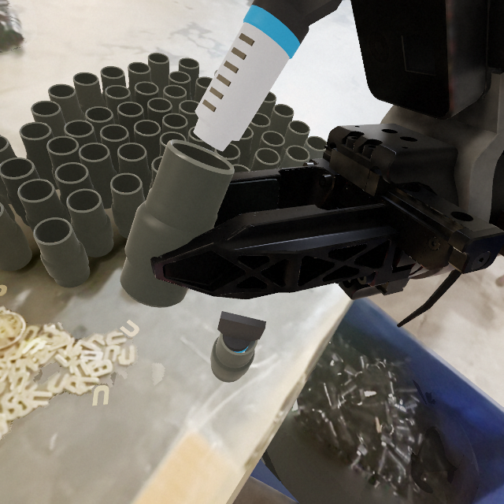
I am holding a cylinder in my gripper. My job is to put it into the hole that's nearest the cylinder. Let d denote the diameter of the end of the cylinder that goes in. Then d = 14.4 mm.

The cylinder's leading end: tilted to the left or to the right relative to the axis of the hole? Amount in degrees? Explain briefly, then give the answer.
Leading end at (208, 141)
30 mm back along its center line: (266, 41)
If it were straight, that would be at (249, 29)
The difference has a component of 20.4 px to the right
At about 3.97 px/mm, that's 20.4 / 3.97 = 5.1 mm
Its tail end leans asin(5.1 / 30) = 10° that way, so its leading end points to the left
Answer: left, 10 degrees

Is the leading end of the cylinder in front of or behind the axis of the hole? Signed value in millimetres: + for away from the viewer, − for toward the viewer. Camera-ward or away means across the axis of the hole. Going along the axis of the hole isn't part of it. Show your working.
Leading end at (208, 141), hole at (202, 154)
Gap along the axis ≈ 4.2 mm
Pushed straight in, it lands at (203, 155)
Its miss has a component of 0.0 px toward the viewer
Scale that way ≈ 0.73 px/mm
Offset = 0.0 / 0.73 = 0.0 mm
Answer: 0.0

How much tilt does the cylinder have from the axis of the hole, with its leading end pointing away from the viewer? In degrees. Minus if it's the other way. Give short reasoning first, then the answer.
If it were straight, the cylinder would be seen about 80° from end-on
It's seen about 83° from end-on
Its tail end leans 83 - 80 = 3° away from the viewer, so its leading end points toward the viewer
Answer: -3
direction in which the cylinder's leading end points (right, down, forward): [-0.55, 0.77, 0.32]
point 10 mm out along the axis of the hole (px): (214, 121)
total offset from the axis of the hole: 0.2 mm
